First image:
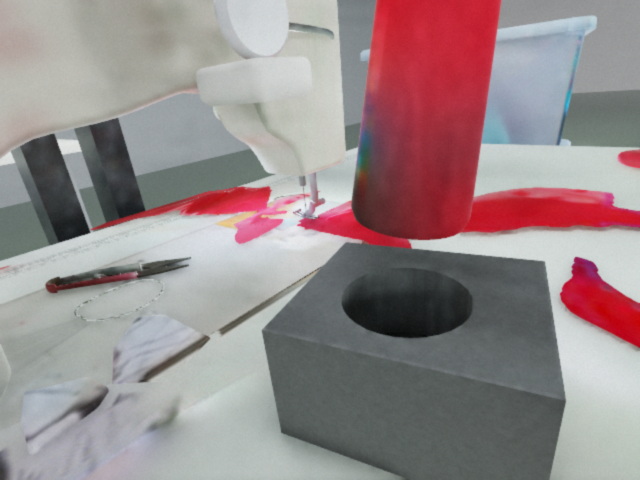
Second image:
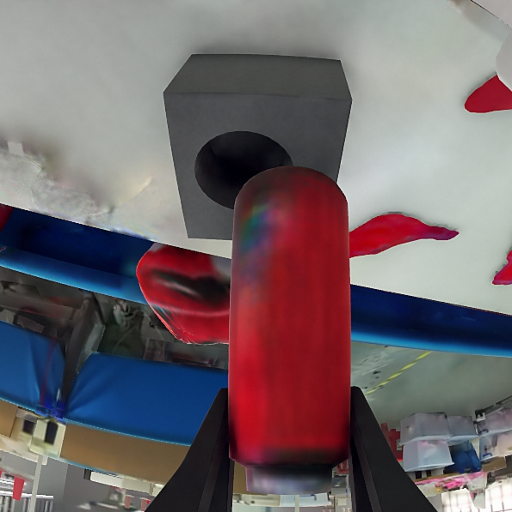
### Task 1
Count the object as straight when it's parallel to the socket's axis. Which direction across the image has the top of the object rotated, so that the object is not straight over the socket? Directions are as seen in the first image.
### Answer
Right
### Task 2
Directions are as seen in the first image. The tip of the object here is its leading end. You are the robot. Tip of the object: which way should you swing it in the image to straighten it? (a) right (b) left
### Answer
a
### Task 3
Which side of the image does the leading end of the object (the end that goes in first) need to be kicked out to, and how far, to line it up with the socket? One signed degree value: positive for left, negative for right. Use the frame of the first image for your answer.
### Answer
-7°
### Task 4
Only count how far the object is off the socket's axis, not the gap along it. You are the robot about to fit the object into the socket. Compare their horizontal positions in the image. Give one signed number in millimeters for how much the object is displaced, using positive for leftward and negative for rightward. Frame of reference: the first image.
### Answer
-1.4 mm
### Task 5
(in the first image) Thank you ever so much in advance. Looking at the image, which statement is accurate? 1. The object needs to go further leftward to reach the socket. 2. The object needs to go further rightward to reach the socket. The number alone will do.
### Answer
1
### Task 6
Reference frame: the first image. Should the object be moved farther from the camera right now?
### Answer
No
